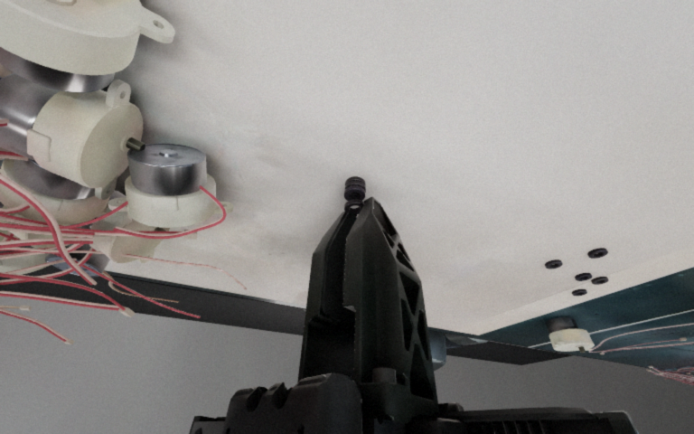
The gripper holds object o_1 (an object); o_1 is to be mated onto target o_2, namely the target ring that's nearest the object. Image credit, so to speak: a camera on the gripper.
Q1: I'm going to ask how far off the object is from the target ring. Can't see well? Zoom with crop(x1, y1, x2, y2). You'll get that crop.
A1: crop(310, 140, 410, 240)
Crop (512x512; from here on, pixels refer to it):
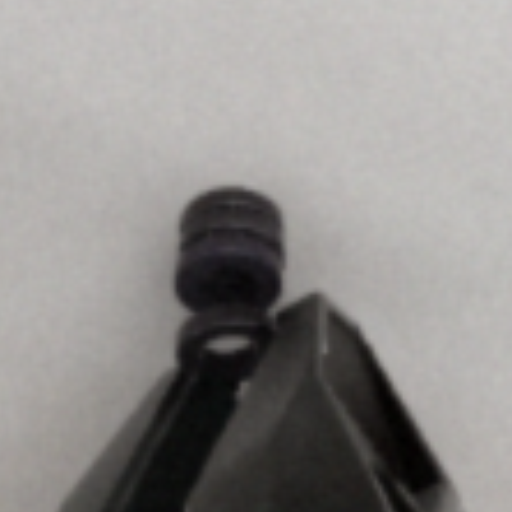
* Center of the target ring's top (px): (228, 288)
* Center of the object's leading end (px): (227, 335)
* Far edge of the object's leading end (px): (226, 366)
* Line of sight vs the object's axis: 54°
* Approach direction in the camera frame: [0.03, -0.79, 0.61]
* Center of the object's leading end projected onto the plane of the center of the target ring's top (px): (227, 322)
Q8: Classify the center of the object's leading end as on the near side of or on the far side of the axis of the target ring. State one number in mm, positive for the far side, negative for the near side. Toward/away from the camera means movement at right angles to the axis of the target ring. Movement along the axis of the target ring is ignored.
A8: 4.5
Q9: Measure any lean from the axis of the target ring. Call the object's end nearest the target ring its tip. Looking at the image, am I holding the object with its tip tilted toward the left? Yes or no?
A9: Yes
